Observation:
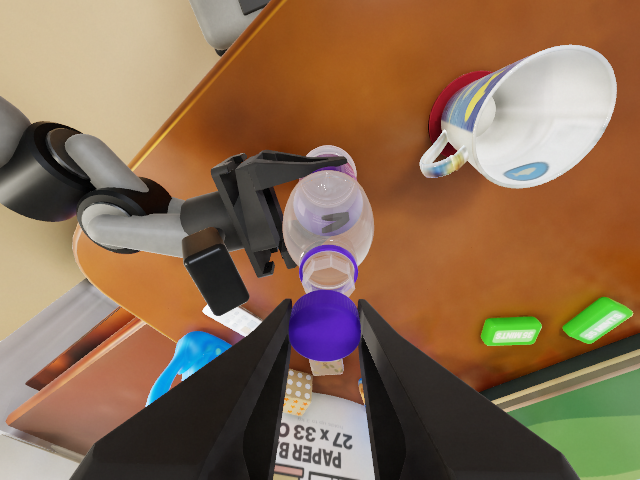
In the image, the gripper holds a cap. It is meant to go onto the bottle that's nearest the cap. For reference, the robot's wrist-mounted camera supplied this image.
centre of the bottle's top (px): (328, 286)
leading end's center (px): (324, 317)
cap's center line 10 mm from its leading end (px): (324, 334)
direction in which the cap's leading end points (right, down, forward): [0.02, -0.42, 0.91]

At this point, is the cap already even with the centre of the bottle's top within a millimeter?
no
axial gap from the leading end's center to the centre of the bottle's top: 11.1 mm
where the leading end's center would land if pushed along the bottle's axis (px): (324, 299)
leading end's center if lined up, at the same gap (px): (328, 303)
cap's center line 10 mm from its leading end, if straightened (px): (324, 335)

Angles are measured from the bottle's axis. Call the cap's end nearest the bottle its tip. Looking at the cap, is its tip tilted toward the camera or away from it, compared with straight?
away

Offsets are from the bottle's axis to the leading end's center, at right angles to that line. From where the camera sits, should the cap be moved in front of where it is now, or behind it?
in front
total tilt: 4°
